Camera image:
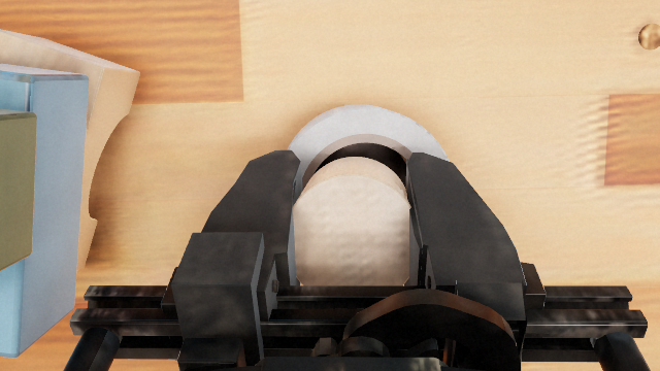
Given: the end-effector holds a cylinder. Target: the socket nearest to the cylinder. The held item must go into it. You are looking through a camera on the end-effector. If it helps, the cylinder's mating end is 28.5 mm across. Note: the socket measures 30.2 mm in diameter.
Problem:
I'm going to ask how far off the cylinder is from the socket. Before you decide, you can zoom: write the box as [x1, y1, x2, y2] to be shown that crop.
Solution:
[200, 100, 440, 340]
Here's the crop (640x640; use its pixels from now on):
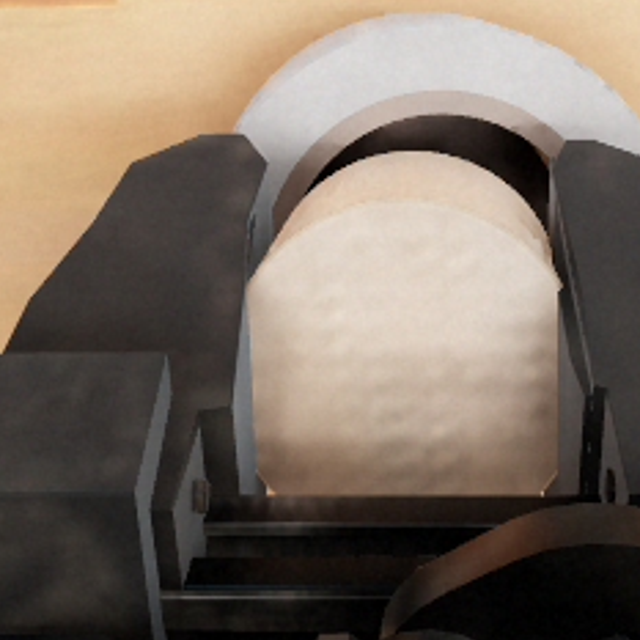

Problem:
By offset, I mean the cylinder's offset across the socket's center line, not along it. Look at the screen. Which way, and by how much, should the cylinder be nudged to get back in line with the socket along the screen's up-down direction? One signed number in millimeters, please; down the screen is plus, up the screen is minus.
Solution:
-2 mm

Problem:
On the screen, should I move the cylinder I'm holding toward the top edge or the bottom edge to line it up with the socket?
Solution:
top

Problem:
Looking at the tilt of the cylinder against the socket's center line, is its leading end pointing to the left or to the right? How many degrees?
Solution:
5° right

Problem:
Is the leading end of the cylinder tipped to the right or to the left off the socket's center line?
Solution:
Right

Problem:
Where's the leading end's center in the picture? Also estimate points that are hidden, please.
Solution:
(413, 295)

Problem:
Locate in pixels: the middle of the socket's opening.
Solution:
(440, 268)

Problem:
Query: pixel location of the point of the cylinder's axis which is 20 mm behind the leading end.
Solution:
(406, 342)

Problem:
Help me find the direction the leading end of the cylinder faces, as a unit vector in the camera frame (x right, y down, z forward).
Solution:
[0.07, -0.16, 0.99]

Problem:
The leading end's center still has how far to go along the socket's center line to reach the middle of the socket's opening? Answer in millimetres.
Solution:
Unclear from nearly end-on: roughly 0 to 7 mm. A side view would settle it.

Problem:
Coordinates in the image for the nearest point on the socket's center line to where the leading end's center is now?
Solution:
(441, 271)

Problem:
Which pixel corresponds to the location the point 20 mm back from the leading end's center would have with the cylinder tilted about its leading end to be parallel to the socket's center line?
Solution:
(428, 345)
